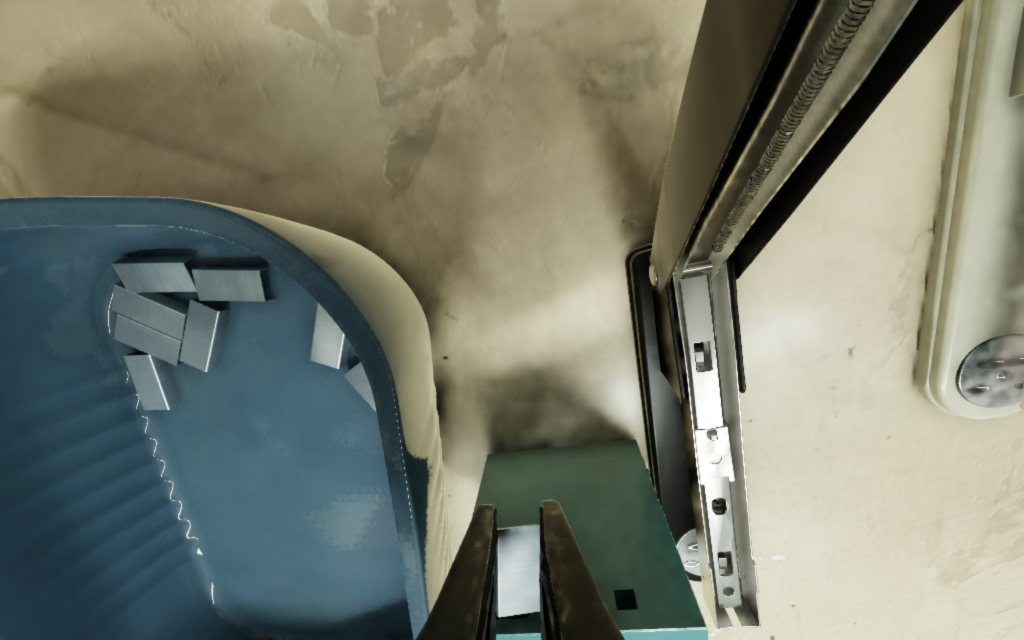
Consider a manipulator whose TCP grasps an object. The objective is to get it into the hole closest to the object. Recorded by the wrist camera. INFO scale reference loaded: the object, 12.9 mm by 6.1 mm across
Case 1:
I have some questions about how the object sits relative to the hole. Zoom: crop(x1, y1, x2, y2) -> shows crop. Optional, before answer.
crop(440, 460, 620, 640)
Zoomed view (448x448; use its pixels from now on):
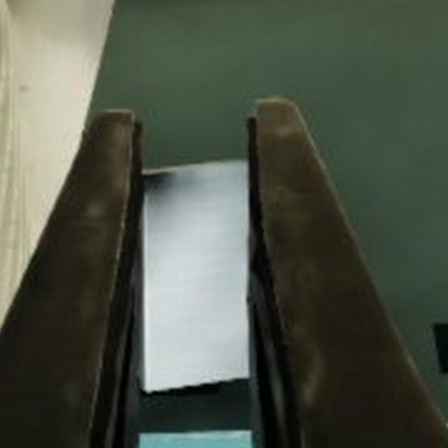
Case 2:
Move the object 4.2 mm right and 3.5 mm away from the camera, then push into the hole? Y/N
No. That move goes the wrong way. Tilt the object's tail end 10 deg left, pivoting on its leading end. Roll it 14 deg clockwise, as seen from its tail end. Move the object 4.2 mm left and 3.5 mm away from the camera. Then slide it straight in.
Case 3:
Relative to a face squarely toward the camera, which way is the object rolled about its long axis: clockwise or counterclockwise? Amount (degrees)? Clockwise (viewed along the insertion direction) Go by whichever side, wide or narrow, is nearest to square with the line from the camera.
Counterclockwise, 9 deg
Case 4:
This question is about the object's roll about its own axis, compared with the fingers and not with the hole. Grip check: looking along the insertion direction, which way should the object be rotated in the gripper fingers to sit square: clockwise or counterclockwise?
Clockwise
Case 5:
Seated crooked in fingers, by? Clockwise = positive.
-9°
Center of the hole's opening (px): (159, 360)
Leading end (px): (198, 355)
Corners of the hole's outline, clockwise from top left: (101, 330), (224, 324), (221, 393), (89, 399)
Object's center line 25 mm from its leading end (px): (198, 156)
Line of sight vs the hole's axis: 39 deg
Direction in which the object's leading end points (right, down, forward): [0.01, 0.97, 0.24]
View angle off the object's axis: 40 deg
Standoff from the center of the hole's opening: 3.1 mm
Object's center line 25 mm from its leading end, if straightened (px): (154, 166)
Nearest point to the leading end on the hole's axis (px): (153, 339)
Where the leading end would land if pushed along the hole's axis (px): (203, 377)
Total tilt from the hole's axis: 10 deg
